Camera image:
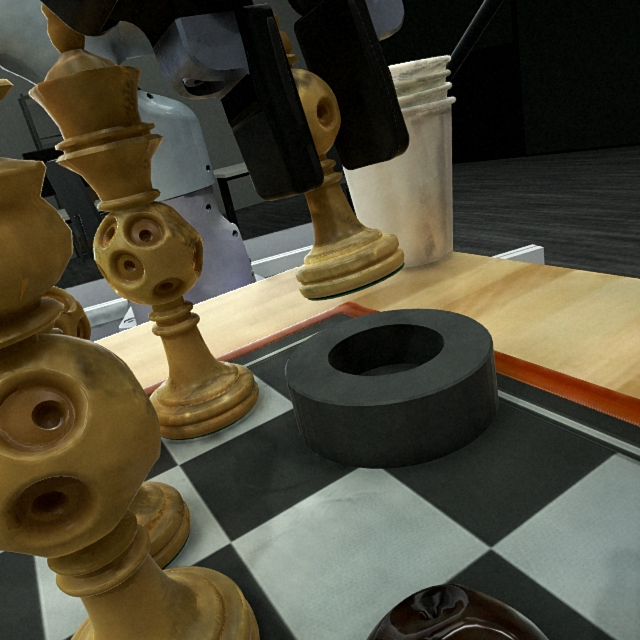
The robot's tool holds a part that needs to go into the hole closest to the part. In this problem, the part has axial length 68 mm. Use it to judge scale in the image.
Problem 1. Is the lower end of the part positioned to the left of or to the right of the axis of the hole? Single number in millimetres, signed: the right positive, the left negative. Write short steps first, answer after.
Leading end at [353, 280], hole at [384, 348]
Gap along the axis ≈ 22.2 mm
Pushed straight in, it lands at [367, 354]
Its miss has a component of 17.9 px to the left
Scale that way ≈ 3.57 px/mm
Offset = 17.9 / 3.57 = 5.0 mm
Answer: -5.0
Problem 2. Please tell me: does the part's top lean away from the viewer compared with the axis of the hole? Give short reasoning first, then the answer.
If it were straight, the part would be seen about 72° from end-on
It's seen about 78° from end-on
Its top leans 78 - 72 = 6° away from the viewer, so its leading end points toward the viewer
Answer: yes
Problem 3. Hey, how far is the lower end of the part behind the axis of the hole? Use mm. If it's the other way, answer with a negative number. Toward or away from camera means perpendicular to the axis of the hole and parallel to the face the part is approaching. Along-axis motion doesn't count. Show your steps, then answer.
Leading end at [353, 280], hole at [384, 348]
Gap along the axis ≈ 22.2 mm
Pushed straight in, it lands at [367, 354]
Its miss has a component of 2.9 px toward the viewer
Scale that way ≈ 1.53 px/mm
Offset = 2.9 / 1.53 = 1.9 mm
Answer: -1.9
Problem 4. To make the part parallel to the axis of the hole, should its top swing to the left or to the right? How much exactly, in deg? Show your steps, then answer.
Leading end at [353, 280]
20 mm back along its center line: [328, 208]
If it were straight, that would be at [339, 206]
The difference has a component of 11.4 px to the left
At about 3.94 px/mm, that's 11.4 / 3.94 = 2.9 mm
Its top leans asin(2.9 / 20) = 8° that way, so its leading end points to the right
Answer: right, 8 degrees
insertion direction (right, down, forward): [0.20, 0.91, 0.36]
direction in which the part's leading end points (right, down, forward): [0.34, 0.90, 0.26]
